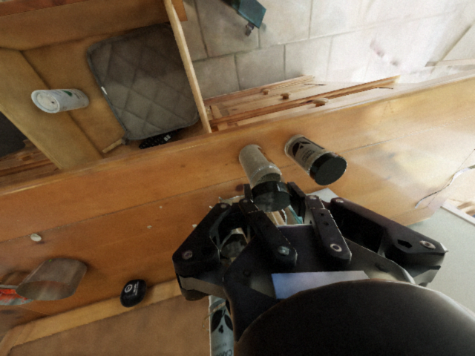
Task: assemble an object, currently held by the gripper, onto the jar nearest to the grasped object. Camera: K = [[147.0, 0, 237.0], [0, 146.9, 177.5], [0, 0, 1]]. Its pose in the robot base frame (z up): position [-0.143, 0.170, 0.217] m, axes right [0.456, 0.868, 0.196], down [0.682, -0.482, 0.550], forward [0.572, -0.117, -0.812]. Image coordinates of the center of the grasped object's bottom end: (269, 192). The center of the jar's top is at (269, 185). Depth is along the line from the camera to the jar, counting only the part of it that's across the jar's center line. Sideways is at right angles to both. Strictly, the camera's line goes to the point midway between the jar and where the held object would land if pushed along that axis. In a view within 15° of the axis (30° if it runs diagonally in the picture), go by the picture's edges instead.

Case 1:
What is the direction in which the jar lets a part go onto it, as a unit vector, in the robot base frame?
[0.00, 0.00, -1.00]
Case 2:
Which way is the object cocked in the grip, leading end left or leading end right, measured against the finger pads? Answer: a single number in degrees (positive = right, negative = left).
0
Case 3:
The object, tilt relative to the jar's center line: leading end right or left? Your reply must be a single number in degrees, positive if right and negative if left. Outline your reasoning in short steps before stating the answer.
Leading end at (269, 192)
10 mm back along its center line: (271, 200)
If it were straight, that would be at (273, 199)
The difference has a component of 2.8 px left
At about 0.96 px/mm, that's 2.8 / 0.96 = 2.9 mm
Its tail end leans asin(2.9 / 10) = 17° that way, so its leading end points right
So: +17
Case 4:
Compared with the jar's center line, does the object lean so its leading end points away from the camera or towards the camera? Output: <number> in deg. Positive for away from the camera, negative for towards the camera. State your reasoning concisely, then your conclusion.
Leading end at (269, 192)
10 mm back along its center line: (271, 200)
If it were straight, that would be at (273, 199)
The difference has a component of 1.1 px away from the camera
At about 0.65 px/mm, that's 1.1 / 0.65 = 1.7 mm
Its tail end leans asin(1.7 / 10) = 10° that way, so its leading end points towards the camera
So: -10
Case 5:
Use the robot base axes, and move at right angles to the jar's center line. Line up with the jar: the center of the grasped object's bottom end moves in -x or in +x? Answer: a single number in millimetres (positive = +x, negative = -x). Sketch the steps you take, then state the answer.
Move right ≈ 4.5 mm, along [-0.05, 1.00, 0.00]
Move away from the camera ≈ 10.6 mm, along [1.00, 0.05, 0.00]
x: 4.5 × -0.05 + 10.6 × 1.0 = 10.4 mm
So: +10.4
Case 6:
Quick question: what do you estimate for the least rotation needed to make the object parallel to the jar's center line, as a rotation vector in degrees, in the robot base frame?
[-16, -10, 0]
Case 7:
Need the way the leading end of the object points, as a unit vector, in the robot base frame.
[-0.18, 0.28, -0.94]
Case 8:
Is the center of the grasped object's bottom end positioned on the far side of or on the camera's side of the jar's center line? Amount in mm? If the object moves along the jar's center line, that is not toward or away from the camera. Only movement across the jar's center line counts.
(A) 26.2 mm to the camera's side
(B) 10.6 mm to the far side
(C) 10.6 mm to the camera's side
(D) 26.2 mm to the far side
C
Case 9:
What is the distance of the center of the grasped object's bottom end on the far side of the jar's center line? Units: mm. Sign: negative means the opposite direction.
-10.6
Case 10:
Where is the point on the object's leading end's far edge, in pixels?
(276, 201)
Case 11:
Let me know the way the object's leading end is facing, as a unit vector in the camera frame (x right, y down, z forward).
[-0.02, -0.78, 0.63]
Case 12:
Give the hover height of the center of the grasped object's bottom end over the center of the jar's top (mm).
20.7
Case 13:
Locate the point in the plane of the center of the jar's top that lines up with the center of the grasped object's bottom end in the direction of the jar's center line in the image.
(263, 182)
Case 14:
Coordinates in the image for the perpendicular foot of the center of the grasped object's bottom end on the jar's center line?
(276, 196)
